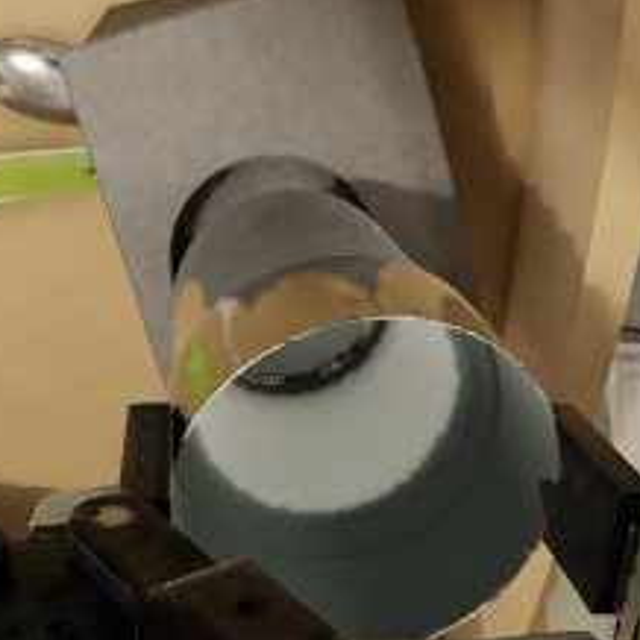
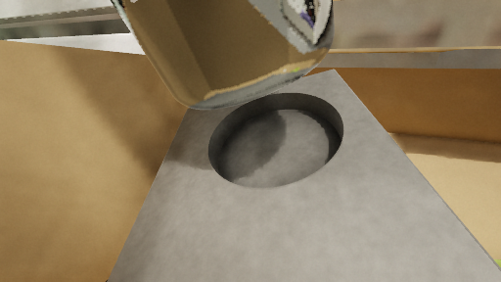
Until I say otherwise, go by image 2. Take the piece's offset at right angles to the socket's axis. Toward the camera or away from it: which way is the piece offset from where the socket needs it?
Away

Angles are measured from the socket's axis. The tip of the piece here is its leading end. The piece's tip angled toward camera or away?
toward

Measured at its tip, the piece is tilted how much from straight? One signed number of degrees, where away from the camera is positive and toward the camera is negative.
-10°

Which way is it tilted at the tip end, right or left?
right

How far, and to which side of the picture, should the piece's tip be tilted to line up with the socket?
3° to the left

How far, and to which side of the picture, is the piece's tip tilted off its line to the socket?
3° to the right
